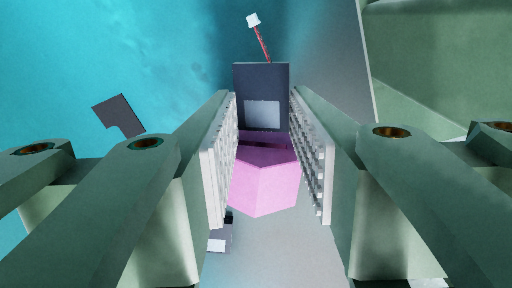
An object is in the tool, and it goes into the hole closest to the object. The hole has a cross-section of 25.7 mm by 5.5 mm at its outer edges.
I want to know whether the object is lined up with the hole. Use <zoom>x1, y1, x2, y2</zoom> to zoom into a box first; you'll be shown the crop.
<zoom>150, 0, 390, 240</zoom>
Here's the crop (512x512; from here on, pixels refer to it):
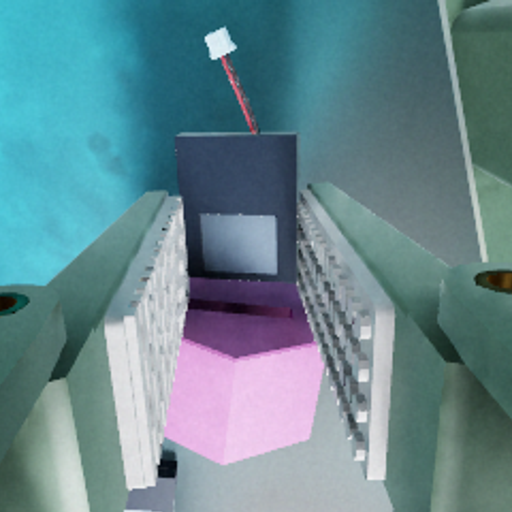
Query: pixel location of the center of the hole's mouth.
(236, 308)
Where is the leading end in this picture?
(242, 276)
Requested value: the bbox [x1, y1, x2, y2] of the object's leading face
[186, 270, 299, 283]
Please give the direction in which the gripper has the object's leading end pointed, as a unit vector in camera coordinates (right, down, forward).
[0.05, 0.90, 0.43]
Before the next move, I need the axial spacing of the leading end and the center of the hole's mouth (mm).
7.7 mm
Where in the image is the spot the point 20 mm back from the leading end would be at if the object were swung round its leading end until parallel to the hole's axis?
(253, 186)
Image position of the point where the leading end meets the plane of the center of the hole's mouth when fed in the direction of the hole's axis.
(238, 308)
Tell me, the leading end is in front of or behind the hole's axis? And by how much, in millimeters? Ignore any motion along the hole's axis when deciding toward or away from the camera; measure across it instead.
Behind, 0.3 mm
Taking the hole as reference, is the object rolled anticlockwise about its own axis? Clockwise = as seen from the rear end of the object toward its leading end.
No
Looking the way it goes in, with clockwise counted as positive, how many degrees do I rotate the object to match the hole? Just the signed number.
-13.8
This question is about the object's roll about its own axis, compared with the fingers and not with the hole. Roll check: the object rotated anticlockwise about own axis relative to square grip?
No
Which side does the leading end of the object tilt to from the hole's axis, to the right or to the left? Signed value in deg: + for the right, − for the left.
+8.5
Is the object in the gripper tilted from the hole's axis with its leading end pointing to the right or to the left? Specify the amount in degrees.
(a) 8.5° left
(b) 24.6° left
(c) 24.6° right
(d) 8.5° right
d
